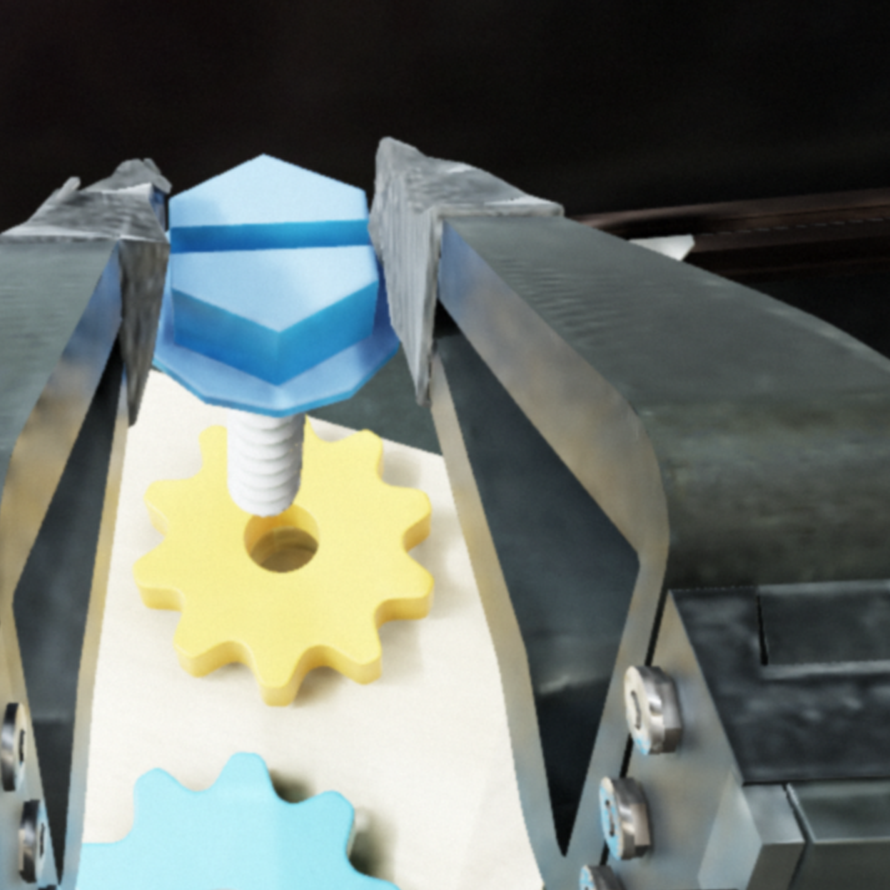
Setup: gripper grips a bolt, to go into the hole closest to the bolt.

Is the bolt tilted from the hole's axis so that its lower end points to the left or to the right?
Left
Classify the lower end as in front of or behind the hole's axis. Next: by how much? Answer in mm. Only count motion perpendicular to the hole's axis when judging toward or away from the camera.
8 mm in front
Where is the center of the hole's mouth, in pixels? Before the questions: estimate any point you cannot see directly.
(281, 536)
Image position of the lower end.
(264, 484)
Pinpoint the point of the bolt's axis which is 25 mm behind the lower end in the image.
(267, 394)
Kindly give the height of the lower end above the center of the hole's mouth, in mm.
33
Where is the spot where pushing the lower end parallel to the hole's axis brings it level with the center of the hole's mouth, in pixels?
(280, 579)
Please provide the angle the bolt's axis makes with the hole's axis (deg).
5
